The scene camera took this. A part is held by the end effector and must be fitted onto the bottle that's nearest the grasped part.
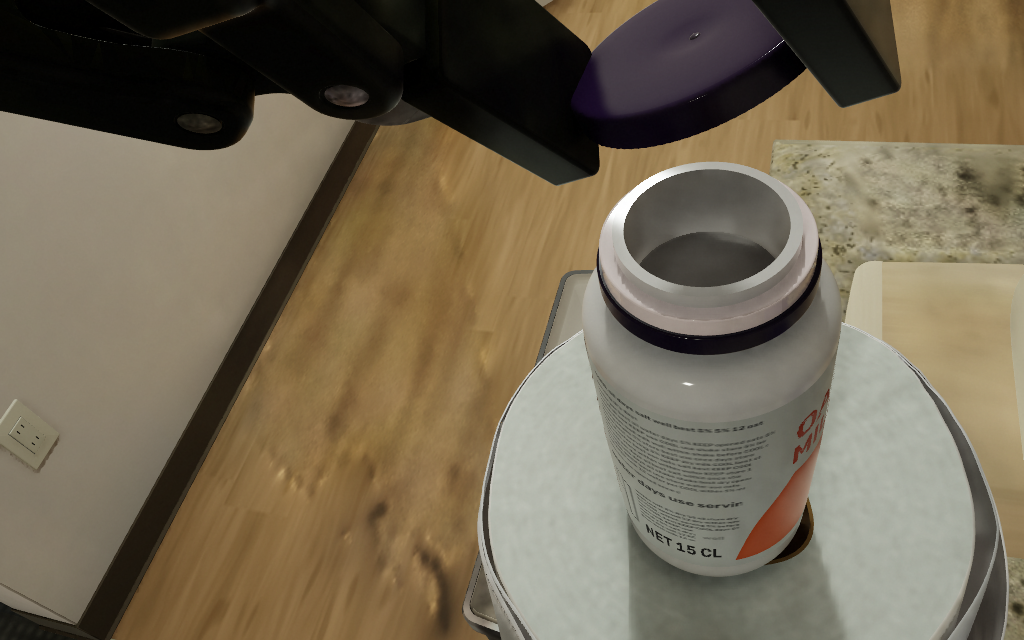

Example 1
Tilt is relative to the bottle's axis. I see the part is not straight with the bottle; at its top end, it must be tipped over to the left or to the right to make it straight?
It must be tipped to the right.
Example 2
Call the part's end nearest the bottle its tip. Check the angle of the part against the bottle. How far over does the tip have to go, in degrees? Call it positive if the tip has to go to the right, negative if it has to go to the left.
-20°
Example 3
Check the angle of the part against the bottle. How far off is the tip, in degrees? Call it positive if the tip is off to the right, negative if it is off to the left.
+20°
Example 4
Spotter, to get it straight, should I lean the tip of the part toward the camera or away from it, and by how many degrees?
Away from the camera, 11°
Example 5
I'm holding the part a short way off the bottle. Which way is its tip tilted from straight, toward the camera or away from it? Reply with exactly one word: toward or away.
toward
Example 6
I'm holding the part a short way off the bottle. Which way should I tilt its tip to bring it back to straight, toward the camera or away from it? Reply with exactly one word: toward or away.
away
